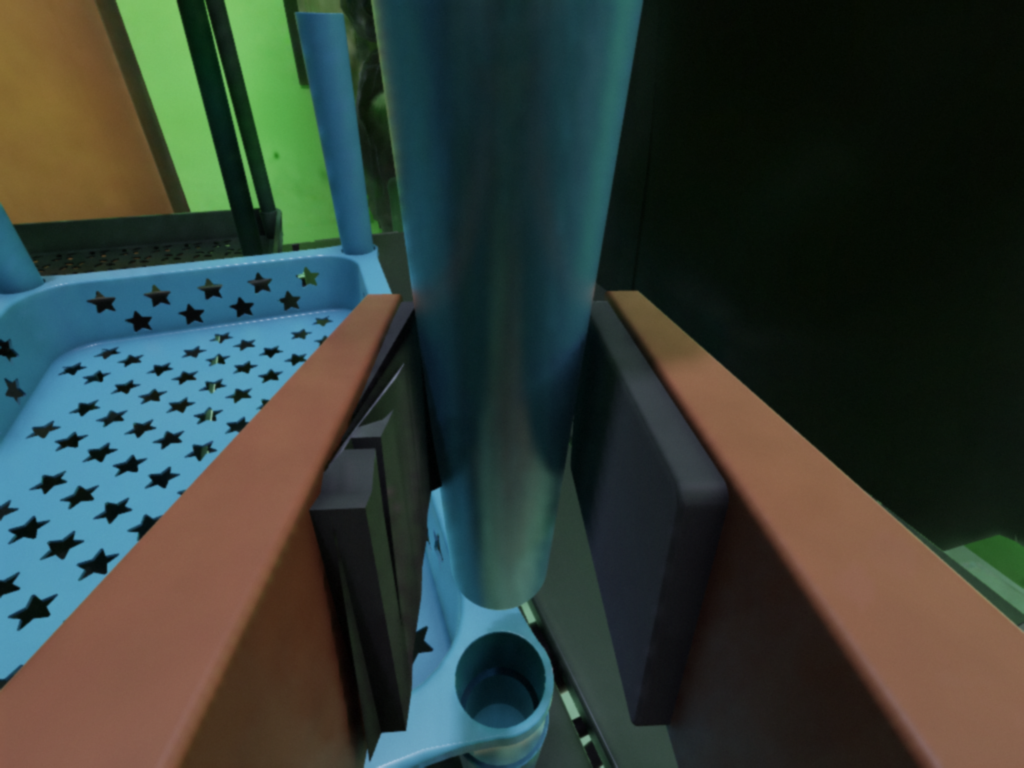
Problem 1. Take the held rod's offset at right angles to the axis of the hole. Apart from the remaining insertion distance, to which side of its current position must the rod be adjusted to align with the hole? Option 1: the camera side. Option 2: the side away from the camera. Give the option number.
1
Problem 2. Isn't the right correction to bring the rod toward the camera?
Yes
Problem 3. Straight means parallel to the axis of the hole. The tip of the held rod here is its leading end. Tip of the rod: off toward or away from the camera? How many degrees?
Away, 4.4°
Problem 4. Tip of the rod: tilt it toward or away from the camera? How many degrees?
Toward, 4.4°
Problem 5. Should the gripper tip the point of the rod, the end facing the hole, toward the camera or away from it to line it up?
Toward the camera
